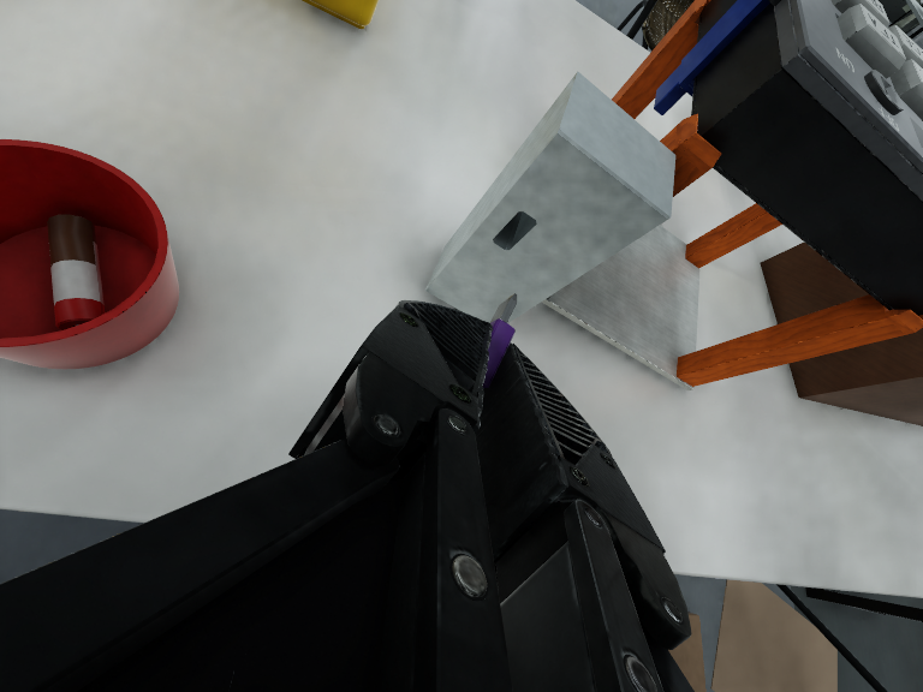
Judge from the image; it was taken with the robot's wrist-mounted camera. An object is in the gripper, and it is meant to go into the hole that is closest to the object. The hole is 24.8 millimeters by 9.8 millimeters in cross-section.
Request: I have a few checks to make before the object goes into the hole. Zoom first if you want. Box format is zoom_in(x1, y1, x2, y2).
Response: zoom_in(440, 180, 620, 360)
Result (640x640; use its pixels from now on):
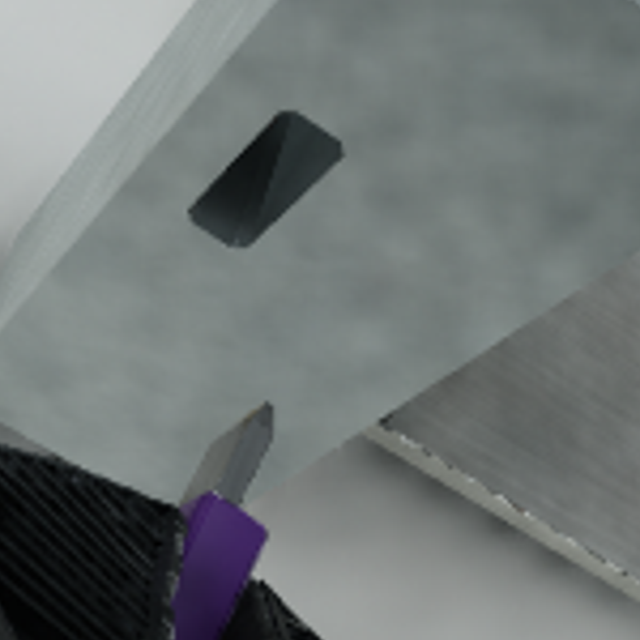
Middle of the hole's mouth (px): [262, 184]
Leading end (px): [254, 414]
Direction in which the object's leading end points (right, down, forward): [0.44, -0.81, 0.40]
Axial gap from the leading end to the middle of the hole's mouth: 3.3 cm
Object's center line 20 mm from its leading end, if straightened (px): [210, 554]
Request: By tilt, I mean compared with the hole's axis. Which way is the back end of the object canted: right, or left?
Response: It's canted left.
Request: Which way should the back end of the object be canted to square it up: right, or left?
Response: It should be canted right.
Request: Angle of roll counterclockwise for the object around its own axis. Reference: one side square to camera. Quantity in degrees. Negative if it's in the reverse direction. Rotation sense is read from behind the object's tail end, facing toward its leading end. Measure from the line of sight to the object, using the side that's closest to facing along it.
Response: -17
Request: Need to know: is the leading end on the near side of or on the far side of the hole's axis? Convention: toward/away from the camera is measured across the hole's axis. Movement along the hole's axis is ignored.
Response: Far side
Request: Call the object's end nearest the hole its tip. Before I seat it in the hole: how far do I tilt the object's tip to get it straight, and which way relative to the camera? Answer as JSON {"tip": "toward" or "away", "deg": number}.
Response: {"tip": "away", "deg": 3}
